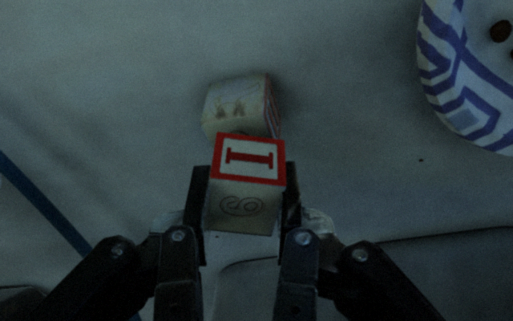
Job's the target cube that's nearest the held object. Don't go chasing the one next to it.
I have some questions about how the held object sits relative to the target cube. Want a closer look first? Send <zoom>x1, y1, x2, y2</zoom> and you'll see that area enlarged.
<zoom>170, 110, 330, 270</zoom>
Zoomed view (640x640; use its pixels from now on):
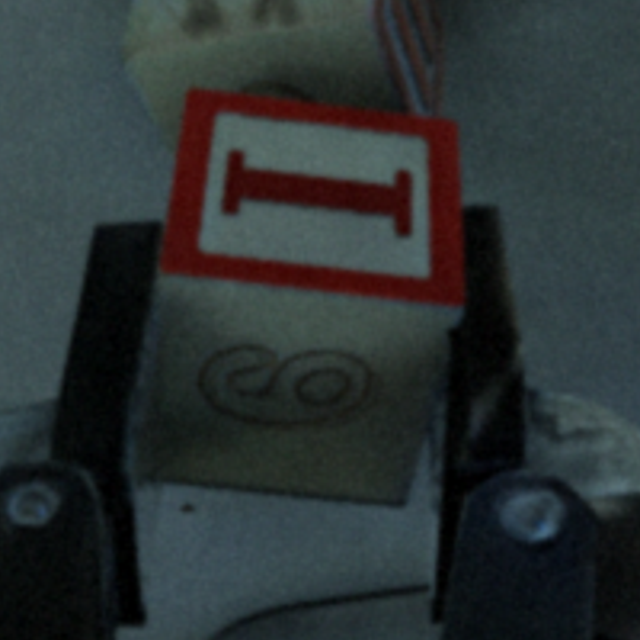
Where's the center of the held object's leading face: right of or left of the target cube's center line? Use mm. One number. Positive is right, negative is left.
3.2
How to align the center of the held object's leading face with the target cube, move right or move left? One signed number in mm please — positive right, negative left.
-3.2
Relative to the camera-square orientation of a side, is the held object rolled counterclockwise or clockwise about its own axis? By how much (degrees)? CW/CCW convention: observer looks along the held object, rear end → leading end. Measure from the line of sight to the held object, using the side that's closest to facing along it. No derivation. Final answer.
clockwise, 7°
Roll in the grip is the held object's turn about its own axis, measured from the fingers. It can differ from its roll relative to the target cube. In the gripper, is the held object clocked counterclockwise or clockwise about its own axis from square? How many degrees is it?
clockwise, 9°
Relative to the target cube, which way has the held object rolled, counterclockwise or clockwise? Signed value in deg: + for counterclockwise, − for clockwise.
-25
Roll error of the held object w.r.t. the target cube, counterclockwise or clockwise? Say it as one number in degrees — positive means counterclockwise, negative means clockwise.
-25
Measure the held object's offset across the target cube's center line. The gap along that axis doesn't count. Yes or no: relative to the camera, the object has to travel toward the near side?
Yes
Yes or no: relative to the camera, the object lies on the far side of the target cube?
Yes
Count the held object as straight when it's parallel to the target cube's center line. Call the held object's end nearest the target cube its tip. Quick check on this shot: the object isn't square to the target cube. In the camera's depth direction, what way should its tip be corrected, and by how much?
Toward the camera, 6°
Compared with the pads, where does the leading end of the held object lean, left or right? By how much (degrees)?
0°
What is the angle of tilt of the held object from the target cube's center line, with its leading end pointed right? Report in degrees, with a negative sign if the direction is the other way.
-3
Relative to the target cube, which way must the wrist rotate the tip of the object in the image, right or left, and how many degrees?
Right, 3 degrees
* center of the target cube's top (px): (284, 132)
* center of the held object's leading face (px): (302, 208)
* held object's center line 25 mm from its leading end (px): (295, 367)
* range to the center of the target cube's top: 20.8 cm
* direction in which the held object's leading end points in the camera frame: [0.01, -0.65, 0.76]
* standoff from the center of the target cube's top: 11.0 mm
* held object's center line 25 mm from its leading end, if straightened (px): (282, 383)
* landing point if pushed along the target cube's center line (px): (310, 141)
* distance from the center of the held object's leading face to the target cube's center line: 3.3 mm
